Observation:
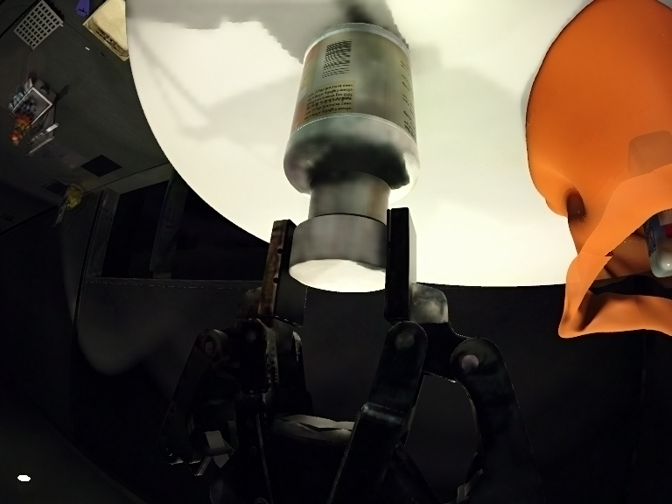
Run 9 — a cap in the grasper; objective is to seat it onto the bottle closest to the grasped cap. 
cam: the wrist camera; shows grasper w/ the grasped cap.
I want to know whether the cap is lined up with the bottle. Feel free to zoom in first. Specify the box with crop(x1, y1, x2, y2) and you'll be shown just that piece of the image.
crop(260, 160, 440, 340)
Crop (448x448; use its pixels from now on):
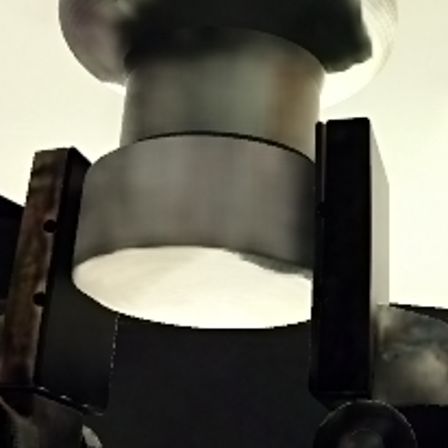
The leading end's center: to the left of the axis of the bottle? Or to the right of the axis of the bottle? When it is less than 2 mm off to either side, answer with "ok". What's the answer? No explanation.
ok
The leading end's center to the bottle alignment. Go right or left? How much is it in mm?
0.4 mm right
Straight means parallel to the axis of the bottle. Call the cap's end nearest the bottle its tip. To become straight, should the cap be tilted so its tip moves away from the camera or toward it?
It should be tilted so its tip moves toward the camera.
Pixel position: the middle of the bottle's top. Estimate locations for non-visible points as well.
[217, 169]
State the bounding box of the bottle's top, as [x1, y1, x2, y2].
[117, 131, 317, 200]
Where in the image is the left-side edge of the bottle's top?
[116, 162]
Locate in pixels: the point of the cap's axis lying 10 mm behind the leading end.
[208, 259]
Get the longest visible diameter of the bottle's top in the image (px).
200
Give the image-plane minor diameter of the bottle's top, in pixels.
67
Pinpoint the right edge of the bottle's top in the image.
[317, 177]
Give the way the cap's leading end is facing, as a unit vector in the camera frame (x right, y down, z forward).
[0.08, -0.93, 0.37]
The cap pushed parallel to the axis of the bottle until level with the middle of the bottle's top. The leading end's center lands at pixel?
[214, 169]
